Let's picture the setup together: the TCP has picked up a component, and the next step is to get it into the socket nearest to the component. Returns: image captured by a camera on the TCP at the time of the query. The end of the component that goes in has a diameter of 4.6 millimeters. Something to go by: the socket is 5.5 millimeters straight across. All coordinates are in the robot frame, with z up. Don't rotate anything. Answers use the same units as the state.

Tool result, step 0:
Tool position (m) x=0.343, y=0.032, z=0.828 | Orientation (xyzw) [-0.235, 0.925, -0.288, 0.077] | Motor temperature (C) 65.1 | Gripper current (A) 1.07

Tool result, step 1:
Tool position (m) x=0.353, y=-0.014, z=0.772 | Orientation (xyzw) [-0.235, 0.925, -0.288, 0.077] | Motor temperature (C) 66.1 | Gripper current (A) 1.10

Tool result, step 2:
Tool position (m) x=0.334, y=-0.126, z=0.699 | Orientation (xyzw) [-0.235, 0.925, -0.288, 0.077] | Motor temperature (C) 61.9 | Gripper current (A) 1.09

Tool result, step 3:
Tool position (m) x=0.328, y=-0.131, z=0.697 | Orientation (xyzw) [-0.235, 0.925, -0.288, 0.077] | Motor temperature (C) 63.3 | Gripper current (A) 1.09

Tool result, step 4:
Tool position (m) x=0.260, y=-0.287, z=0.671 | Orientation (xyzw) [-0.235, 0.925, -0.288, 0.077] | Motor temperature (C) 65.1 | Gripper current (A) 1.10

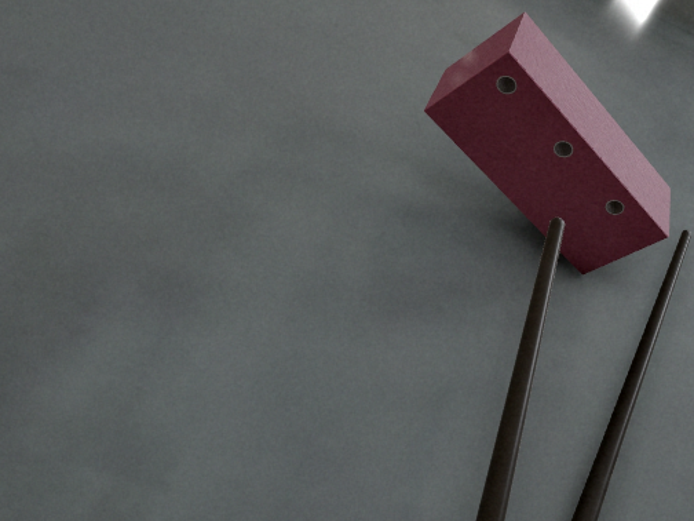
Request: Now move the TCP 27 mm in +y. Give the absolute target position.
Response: x=0.260, y=-0.260, z=0.671

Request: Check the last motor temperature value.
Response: 65.1 C
